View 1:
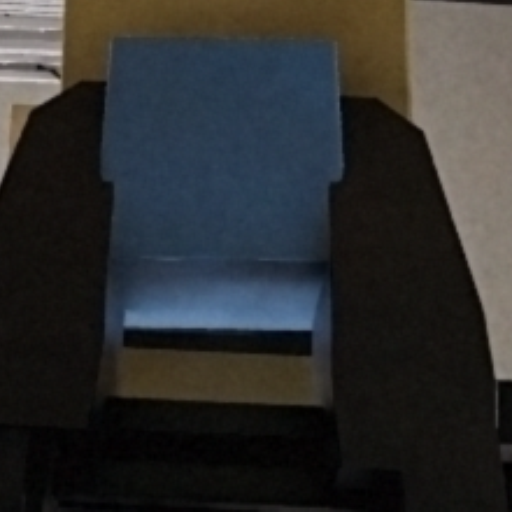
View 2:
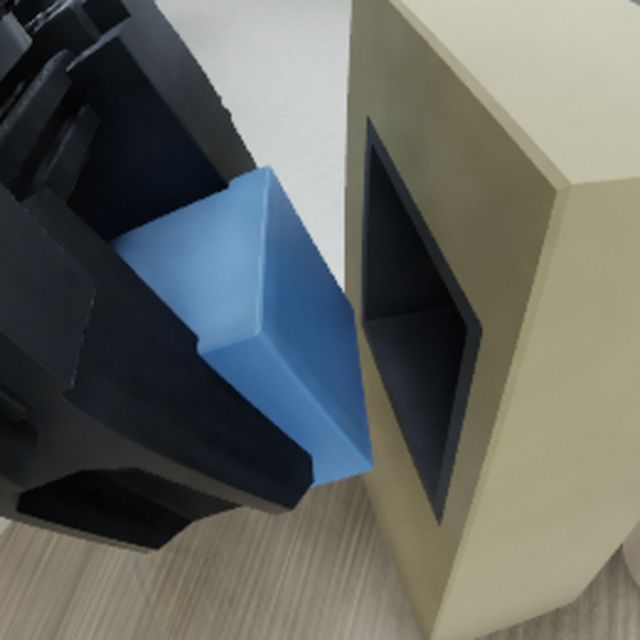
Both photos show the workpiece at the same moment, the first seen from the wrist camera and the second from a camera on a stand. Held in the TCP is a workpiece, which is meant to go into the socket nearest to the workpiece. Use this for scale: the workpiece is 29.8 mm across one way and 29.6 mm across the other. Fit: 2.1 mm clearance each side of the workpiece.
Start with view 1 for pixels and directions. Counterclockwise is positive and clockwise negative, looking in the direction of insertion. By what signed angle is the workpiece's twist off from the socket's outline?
+2°
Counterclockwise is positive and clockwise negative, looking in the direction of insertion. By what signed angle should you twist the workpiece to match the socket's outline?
-2°
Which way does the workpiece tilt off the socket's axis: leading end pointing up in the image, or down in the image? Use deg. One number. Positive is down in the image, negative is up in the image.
23
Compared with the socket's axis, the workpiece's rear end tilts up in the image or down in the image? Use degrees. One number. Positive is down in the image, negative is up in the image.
-23
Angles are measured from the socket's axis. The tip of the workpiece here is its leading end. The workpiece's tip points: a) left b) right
a
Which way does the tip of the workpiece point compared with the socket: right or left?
Left
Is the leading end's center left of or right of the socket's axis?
right
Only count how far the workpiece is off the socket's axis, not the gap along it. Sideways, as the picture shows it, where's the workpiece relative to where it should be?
Too far right
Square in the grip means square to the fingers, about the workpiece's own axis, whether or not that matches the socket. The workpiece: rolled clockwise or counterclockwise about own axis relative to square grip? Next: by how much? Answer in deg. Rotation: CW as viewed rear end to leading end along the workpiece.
1 degree counterclockwise
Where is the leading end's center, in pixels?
[219, 226]
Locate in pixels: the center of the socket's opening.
[206, 220]
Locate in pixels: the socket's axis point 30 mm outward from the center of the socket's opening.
[166, 232]
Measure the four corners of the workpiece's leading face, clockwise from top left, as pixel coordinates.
[125, 132], [316, 135], [324, 331], [111, 327]
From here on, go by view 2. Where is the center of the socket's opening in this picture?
[401, 324]
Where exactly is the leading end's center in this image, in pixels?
[319, 316]
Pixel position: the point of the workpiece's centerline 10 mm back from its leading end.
[250, 340]
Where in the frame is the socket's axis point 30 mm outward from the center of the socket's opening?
[163, 365]
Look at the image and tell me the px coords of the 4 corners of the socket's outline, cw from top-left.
[371, 140], [467, 327], [434, 503], [364, 323]
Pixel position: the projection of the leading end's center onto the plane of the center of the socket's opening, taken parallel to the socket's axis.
[392, 303]
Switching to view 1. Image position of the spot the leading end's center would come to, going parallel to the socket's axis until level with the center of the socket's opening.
[229, 222]
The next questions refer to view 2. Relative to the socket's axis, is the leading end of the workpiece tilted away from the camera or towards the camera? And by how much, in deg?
23 degrees towards
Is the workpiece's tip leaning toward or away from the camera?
It's leaning toward the camera.
